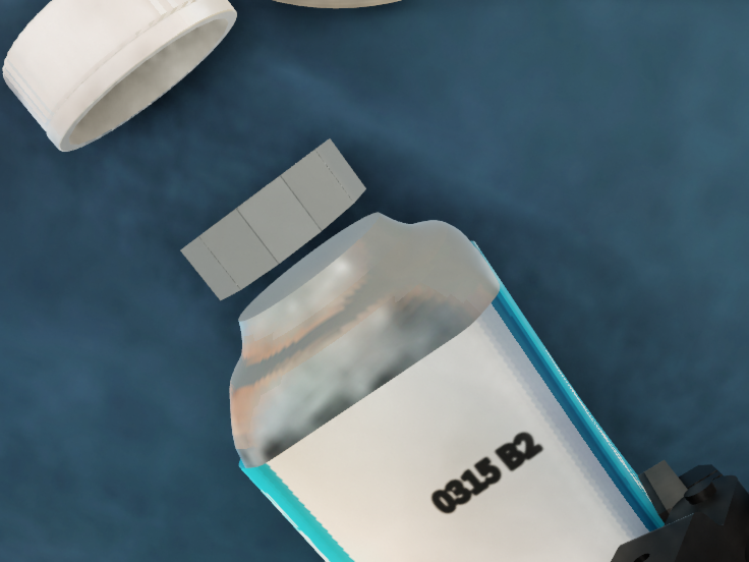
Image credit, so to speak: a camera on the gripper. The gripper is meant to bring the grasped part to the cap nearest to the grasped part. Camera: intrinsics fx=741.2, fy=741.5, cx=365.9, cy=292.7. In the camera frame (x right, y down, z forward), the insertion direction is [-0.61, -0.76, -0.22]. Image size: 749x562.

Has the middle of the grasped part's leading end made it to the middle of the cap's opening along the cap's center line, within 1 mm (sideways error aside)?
No
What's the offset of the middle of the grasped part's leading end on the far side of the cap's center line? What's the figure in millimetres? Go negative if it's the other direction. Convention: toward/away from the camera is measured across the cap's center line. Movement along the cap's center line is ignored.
-3
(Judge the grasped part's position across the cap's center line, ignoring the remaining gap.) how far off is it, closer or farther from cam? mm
closer, 3 mm
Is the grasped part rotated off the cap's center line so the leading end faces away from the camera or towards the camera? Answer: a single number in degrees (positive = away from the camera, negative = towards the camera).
+1
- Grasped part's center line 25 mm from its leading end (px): (337, 301)
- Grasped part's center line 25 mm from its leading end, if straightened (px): (339, 298)
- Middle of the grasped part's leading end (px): (254, 193)
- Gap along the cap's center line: 26 mm
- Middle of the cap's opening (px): (150, 82)
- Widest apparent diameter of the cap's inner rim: 199 px
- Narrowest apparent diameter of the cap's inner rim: 36 px
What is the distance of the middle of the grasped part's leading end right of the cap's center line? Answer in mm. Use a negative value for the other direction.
+2
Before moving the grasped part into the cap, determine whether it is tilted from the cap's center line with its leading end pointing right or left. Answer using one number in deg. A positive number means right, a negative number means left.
+1
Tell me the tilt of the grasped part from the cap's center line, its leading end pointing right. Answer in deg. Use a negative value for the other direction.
+1
